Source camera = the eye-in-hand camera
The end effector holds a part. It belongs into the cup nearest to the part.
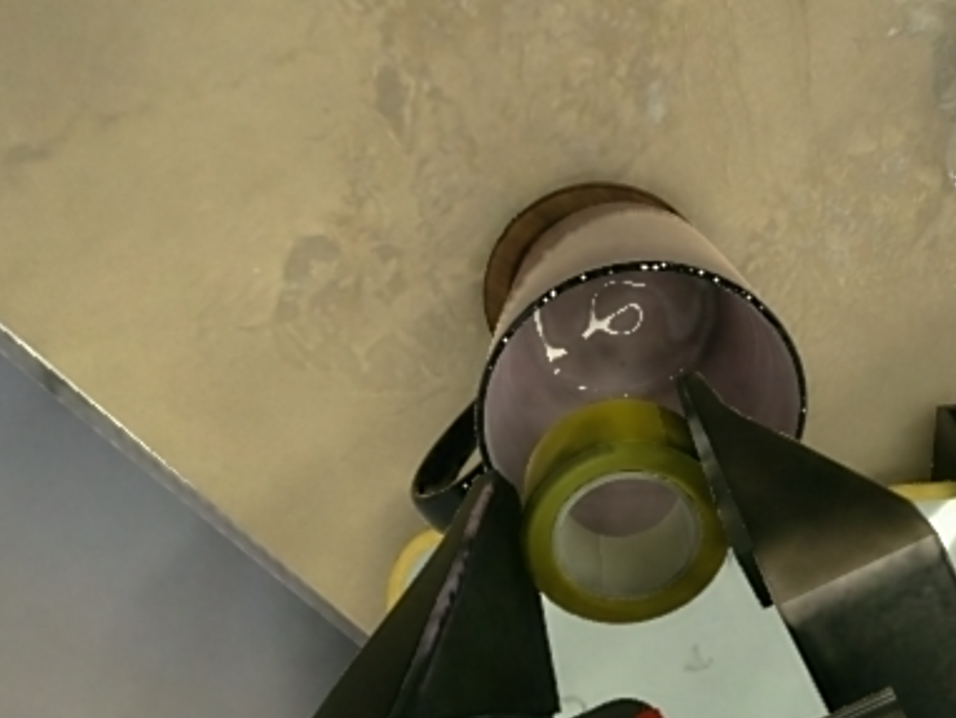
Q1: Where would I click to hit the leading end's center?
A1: [621, 485]

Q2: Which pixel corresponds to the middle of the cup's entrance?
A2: [644, 418]

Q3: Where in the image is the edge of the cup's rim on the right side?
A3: [797, 391]

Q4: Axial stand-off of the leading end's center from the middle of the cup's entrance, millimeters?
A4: 18.3 mm

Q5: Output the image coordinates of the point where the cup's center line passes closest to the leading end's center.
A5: [652, 459]

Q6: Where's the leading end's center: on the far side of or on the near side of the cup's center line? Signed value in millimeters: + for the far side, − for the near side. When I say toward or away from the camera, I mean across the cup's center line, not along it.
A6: 5.6

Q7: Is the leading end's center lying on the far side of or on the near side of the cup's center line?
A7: far side

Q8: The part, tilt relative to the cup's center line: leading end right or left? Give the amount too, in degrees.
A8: 0°

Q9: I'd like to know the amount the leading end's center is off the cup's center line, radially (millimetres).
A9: 10.3 mm
